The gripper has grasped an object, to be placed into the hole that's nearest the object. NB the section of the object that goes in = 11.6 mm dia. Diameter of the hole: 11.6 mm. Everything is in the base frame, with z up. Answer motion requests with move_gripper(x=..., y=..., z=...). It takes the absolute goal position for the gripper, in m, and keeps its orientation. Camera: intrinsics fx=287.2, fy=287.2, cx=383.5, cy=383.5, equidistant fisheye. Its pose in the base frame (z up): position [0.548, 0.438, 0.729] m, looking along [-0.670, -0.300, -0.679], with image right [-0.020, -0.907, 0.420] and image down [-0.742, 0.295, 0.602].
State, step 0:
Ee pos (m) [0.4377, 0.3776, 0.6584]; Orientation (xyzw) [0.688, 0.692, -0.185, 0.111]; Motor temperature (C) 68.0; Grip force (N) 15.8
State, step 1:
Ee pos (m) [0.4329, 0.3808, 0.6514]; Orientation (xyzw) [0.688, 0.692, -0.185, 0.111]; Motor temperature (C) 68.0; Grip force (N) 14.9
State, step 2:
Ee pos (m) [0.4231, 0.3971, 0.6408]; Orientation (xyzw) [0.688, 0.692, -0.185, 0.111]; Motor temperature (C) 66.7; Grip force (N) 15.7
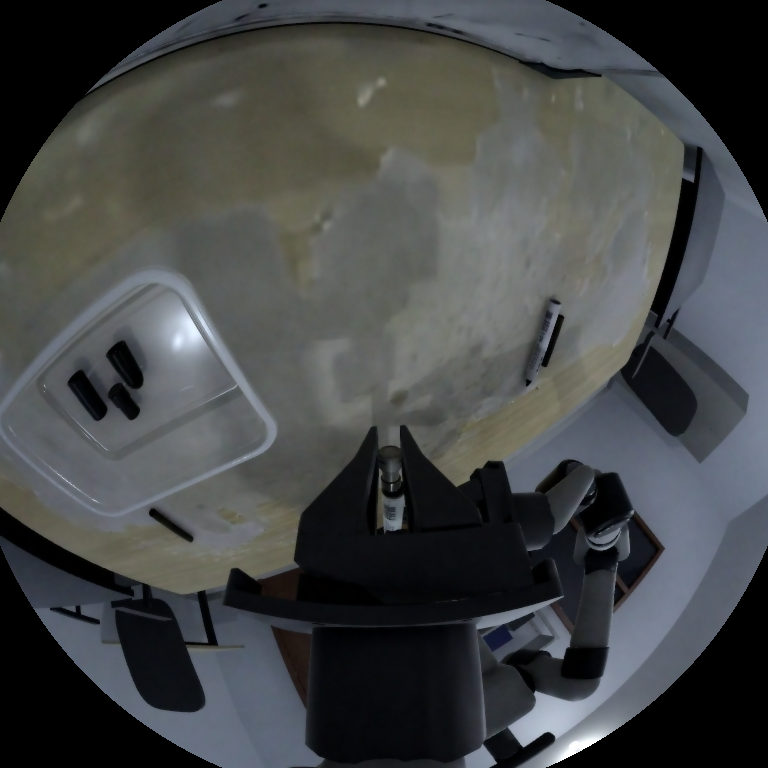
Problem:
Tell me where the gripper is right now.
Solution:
[0.4231, 0.3971, 0.6408]

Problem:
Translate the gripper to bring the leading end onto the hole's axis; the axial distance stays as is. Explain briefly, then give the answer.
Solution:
Now at [0.4231, 0.3971, 0.6408]
Move by [0.0000, -0.0016, 0.0003]
x: 0.4231 + 0.0000 = 0.4231
y: 0.3971 - 0.0016 = 0.3955
z: 0.6408 + 0.0003 = 0.6411
Answer: move_gripper(x=0.4231, y=0.3955, z=0.6411)

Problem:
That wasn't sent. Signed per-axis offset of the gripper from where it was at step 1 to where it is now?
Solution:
[-0.0098, 0.0163, -0.0106]

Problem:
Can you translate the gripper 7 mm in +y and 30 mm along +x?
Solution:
move_gripper(x=0.4531, y=0.4041, z=0.6408)
